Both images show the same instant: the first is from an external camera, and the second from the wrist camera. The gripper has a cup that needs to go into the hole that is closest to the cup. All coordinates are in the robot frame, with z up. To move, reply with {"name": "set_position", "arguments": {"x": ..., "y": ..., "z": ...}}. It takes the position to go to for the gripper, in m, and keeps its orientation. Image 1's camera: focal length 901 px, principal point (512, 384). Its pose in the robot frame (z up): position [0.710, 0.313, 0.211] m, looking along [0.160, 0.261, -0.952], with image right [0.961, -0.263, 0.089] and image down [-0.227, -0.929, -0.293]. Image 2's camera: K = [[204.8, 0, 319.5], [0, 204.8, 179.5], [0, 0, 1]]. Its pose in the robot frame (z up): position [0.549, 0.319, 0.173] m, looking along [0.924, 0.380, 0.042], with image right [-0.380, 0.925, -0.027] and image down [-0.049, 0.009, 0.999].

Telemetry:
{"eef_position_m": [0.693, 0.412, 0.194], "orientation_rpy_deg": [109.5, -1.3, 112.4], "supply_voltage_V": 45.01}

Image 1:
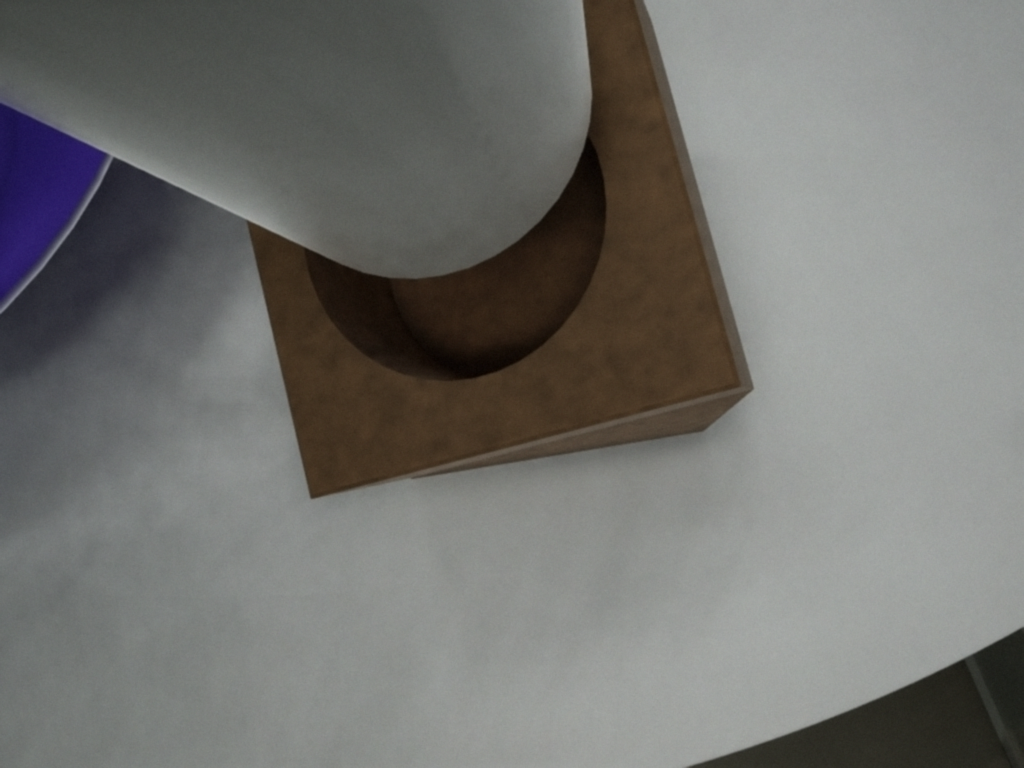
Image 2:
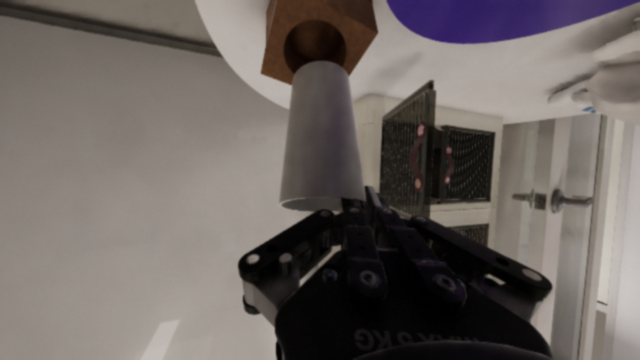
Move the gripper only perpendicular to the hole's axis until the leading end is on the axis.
{"name": "set_position", "arguments": {"x": 0.686, "y": 0.403, "z": 0.189}}
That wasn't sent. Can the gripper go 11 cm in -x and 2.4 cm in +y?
{"name": "set_position", "arguments": {"x": 0.583, "y": 0.436, "z": 0.194}}
